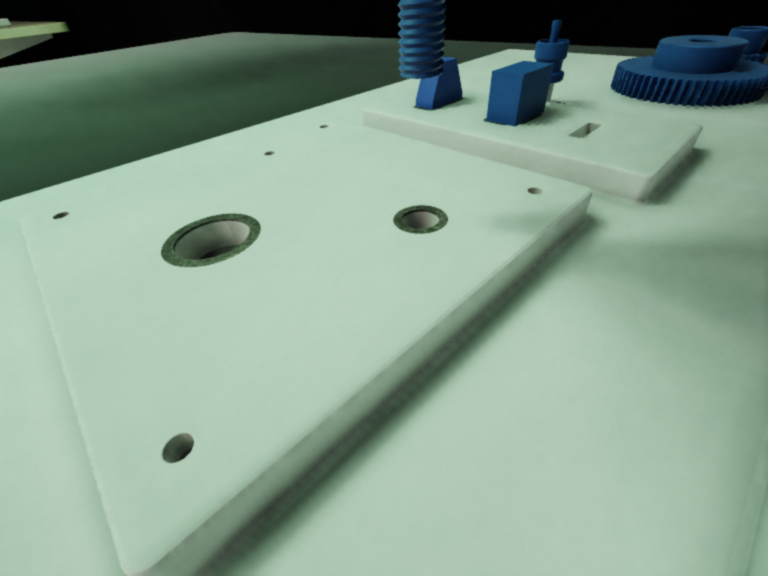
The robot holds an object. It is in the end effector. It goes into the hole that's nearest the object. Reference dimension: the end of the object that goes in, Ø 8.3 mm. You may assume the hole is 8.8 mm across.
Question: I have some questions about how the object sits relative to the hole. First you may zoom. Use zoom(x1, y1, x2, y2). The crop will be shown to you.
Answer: zoom(260, 0, 610, 350)
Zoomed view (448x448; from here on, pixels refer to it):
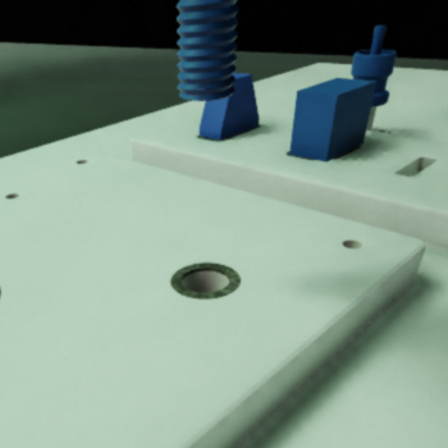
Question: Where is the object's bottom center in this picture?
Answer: (206, 94)
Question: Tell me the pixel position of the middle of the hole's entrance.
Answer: (205, 279)
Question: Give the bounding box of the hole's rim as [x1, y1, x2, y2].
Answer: [181, 267, 229, 292]
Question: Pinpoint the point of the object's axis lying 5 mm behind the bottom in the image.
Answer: (206, 52)
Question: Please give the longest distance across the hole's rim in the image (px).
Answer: 48 px
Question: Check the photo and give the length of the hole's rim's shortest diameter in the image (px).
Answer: 25 px
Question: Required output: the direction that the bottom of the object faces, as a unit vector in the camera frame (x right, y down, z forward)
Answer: [0.06, 0.73, 0.68]
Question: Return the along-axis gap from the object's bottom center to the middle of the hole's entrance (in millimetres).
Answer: 29.1 mm
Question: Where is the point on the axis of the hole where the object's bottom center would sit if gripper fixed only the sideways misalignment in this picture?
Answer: (206, 97)
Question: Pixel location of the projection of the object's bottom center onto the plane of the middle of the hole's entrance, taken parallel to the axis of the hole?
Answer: (205, 273)
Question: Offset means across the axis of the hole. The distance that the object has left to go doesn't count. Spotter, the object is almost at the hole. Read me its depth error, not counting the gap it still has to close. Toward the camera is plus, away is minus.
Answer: -2.4 mm
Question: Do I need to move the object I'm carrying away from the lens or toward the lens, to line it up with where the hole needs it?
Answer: I need to move it toward the lens.
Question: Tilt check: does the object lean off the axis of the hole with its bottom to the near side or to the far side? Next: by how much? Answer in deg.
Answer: far side, 1°
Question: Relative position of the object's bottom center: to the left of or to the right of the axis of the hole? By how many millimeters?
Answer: 0.0 mm
